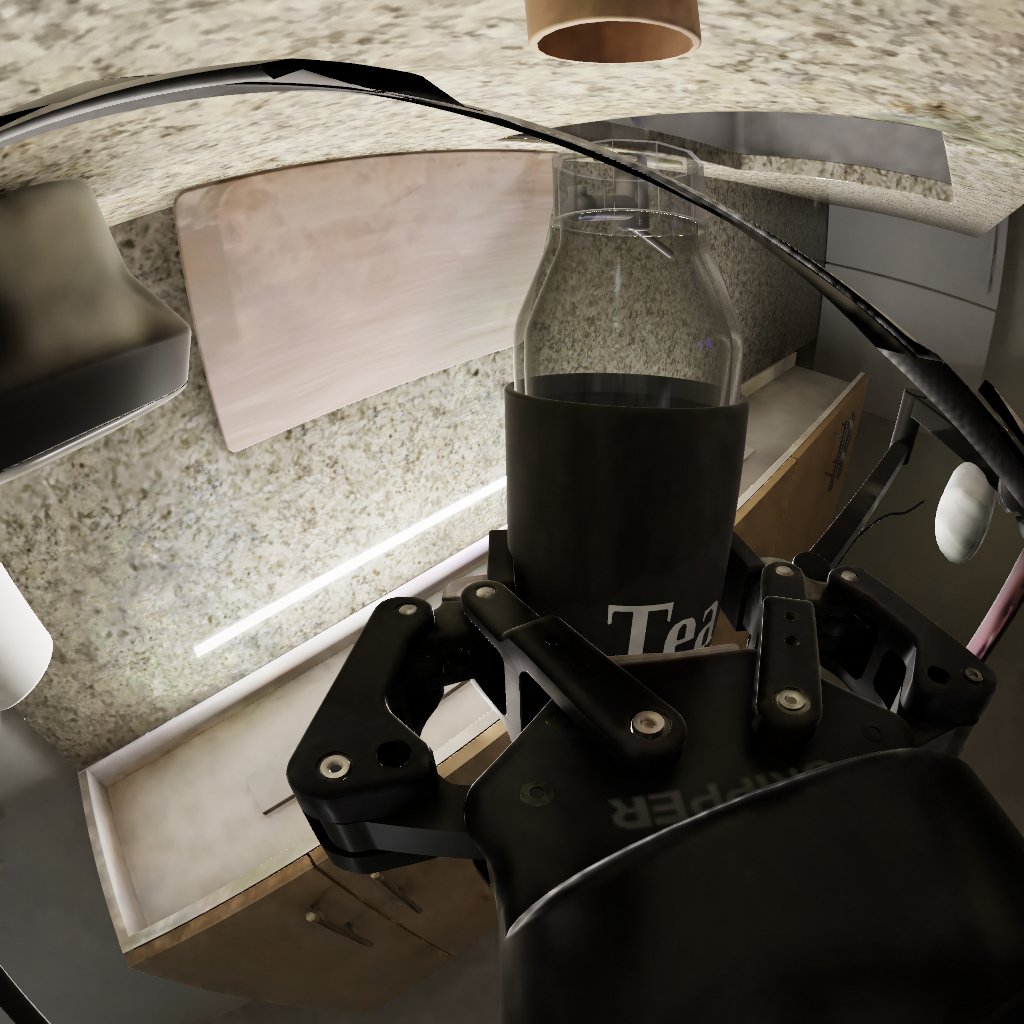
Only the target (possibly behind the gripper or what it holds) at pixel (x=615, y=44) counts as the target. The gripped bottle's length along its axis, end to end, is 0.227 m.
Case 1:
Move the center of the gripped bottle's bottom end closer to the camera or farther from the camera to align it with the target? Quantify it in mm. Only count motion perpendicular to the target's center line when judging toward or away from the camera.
farther, 4.2 mm

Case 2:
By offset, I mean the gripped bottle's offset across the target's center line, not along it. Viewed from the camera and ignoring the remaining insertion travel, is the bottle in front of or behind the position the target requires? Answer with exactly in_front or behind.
in_front

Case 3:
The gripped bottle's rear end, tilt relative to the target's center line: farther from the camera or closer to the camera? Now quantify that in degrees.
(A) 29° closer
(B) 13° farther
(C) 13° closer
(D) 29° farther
C

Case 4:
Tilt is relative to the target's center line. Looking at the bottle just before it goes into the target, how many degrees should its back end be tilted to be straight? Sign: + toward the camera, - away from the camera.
-13°

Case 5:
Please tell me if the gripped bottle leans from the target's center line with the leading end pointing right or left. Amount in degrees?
right, 1°

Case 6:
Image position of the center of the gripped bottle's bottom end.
[626, 162]

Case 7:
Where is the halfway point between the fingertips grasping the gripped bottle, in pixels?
[605, 543]

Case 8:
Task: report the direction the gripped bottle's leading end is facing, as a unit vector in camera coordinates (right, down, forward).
[-0.02, -0.93, -0.38]

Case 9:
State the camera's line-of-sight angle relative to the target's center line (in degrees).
72°

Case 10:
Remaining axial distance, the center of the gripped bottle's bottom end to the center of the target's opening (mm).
36.7 mm

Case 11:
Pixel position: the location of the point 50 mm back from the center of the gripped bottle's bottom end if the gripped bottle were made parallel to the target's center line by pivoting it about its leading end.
[630, 334]

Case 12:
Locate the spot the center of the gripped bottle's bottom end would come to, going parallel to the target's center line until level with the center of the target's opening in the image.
[618, 40]
